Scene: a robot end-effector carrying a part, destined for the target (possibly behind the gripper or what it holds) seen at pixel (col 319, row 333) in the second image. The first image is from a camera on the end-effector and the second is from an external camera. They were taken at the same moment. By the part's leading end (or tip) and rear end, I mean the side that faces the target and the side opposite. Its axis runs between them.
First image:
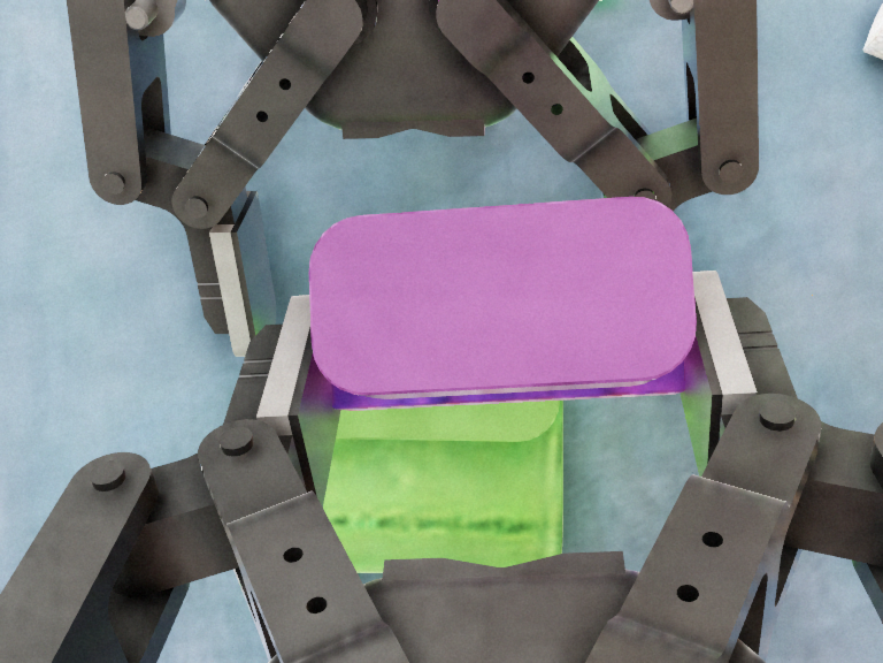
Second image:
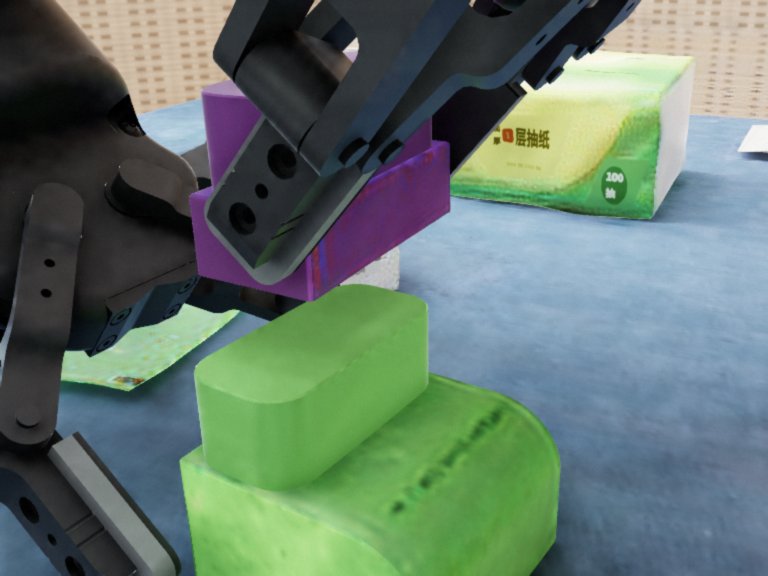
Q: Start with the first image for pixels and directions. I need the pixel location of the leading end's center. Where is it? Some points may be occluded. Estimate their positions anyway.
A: (505, 322)
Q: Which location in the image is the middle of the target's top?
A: (417, 371)
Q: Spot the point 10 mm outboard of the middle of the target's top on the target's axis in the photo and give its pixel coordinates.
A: (412, 369)
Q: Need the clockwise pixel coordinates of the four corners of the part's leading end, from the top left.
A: (342, 253), (663, 232), (674, 394), (349, 411)
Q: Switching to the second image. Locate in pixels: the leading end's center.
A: (334, 243)
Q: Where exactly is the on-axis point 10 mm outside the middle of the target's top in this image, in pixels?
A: (317, 293)
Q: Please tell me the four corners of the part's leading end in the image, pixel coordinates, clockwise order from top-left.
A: (196, 277), (350, 198), (451, 214), (312, 304)
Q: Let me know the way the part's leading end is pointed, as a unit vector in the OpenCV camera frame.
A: [0.03, 0.92, 0.40]
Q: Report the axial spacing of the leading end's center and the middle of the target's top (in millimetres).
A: 14.4
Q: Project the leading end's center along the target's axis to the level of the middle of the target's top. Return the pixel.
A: (337, 297)
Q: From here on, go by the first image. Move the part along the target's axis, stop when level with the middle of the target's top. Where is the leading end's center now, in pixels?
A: (506, 329)
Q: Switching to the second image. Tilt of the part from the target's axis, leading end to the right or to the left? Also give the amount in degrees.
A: 0.3° right
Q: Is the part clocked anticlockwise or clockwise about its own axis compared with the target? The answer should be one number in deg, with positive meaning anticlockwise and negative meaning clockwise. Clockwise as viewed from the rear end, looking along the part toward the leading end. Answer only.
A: 3.6
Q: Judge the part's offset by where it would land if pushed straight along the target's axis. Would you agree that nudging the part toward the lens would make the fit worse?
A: No
